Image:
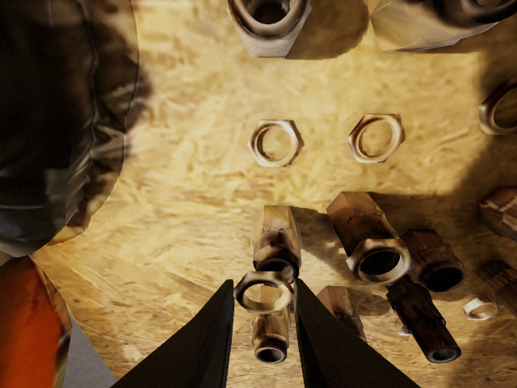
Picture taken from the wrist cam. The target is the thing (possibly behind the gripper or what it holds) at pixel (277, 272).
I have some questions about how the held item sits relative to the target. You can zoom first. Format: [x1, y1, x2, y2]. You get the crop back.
[190, 220, 330, 360]
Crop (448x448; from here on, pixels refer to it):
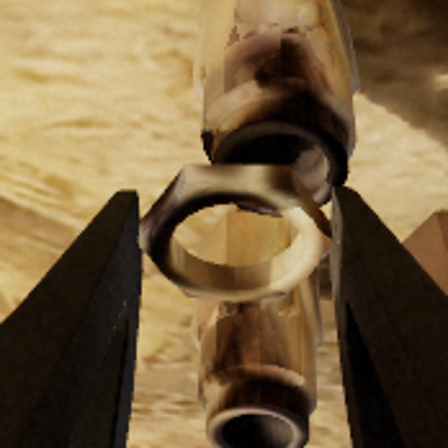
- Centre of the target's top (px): [280, 169]
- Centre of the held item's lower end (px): [235, 224]
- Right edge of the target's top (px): [350, 169]
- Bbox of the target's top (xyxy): [211, 116, 349, 216]
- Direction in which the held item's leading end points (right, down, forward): [0.01, -0.49, 0.87]
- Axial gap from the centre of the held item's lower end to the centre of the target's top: 7 mm
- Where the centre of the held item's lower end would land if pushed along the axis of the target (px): [236, 188]
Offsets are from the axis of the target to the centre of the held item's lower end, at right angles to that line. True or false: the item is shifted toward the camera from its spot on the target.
False
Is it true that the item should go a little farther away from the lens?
No
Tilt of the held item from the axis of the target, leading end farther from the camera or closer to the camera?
Closer
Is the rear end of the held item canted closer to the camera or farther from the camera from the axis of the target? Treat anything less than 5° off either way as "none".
none
